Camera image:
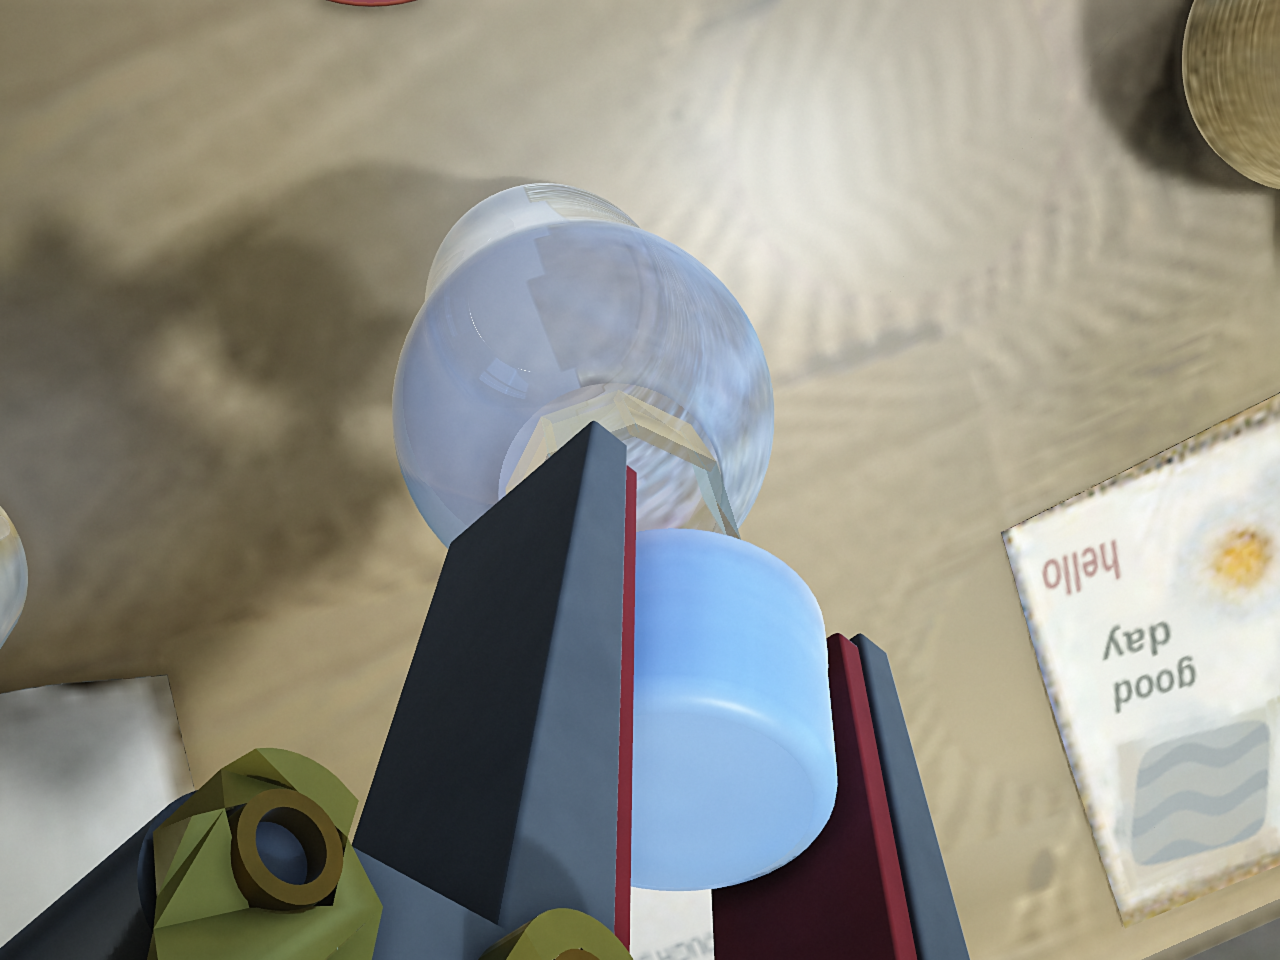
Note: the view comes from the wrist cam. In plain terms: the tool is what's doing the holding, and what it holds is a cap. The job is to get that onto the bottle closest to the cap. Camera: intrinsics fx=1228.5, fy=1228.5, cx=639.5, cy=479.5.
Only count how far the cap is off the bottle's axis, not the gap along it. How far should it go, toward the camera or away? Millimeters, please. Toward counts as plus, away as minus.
+9.0 mm
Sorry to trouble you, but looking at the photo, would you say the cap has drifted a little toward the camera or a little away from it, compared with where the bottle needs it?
away
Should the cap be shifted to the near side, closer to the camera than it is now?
Yes
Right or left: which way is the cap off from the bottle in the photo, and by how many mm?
Right, 1.5 mm
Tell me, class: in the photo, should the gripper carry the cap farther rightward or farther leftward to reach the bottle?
It should carry it farther leftward.
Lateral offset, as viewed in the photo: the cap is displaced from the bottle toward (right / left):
Right
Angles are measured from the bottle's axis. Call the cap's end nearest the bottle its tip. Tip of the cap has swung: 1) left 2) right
2
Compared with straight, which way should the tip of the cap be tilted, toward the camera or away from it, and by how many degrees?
Away from the camera, 19°
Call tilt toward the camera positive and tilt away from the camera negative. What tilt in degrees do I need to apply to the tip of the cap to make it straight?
-19°
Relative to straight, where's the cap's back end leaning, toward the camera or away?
It's leaning away from the camera.
